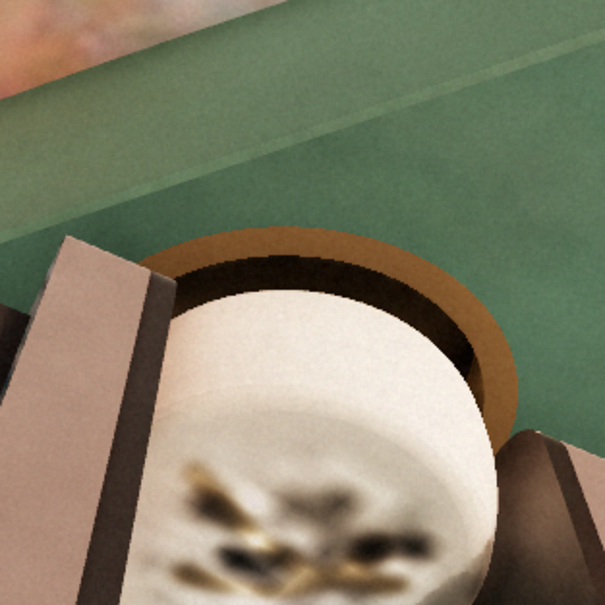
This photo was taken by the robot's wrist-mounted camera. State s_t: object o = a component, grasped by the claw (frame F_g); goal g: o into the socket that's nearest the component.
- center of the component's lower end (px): [292, 438]
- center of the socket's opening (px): [283, 410]
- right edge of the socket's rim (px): [483, 407]
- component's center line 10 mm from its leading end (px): [282, 554]
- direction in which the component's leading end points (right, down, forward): [0.04, -0.52, 0.85]
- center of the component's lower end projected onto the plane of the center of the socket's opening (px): [291, 336]
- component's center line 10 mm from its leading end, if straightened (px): [294, 568]
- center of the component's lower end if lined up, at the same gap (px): [283, 512]
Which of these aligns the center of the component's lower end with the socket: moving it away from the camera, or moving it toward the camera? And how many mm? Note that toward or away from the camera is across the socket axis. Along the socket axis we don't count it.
away, 7.2 mm
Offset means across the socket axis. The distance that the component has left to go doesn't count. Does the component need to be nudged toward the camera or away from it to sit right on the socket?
Away from it
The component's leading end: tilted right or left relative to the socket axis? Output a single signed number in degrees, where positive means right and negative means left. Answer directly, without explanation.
4
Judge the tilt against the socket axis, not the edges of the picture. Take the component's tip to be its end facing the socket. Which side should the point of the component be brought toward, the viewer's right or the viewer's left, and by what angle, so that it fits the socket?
The viewer's left, 4°
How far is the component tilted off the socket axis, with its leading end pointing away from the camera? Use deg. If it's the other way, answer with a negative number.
7
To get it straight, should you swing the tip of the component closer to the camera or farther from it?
closer
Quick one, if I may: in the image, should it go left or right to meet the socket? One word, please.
left
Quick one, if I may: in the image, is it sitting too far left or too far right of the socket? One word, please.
right
